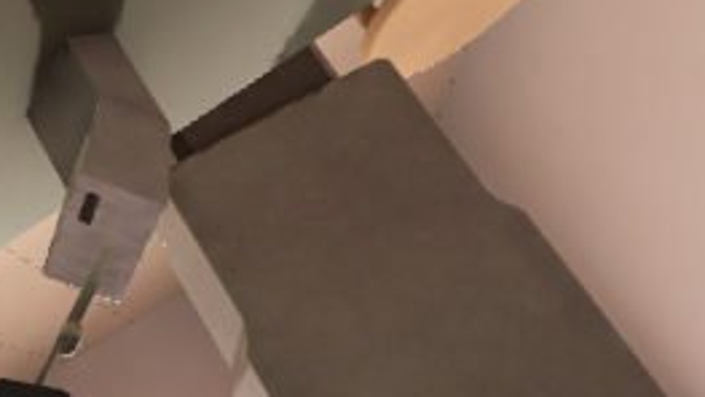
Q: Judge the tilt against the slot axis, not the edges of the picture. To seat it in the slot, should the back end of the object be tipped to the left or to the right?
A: right
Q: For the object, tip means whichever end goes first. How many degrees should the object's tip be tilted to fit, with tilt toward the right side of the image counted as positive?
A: -9°
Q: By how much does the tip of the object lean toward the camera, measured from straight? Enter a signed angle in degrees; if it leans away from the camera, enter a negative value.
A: -3°
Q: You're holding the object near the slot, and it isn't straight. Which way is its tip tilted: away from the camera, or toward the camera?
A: away
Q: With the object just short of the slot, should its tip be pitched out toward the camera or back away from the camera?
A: Out toward the camera
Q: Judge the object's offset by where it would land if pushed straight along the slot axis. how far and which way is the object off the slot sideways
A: 7 mm right
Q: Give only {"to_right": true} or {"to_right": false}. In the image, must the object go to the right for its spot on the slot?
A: {"to_right": false}
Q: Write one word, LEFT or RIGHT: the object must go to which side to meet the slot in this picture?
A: LEFT
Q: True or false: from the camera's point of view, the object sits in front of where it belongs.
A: False
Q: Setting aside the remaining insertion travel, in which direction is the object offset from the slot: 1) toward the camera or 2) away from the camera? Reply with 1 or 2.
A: 2
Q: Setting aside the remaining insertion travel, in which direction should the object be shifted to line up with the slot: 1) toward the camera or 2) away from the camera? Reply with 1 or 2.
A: 1
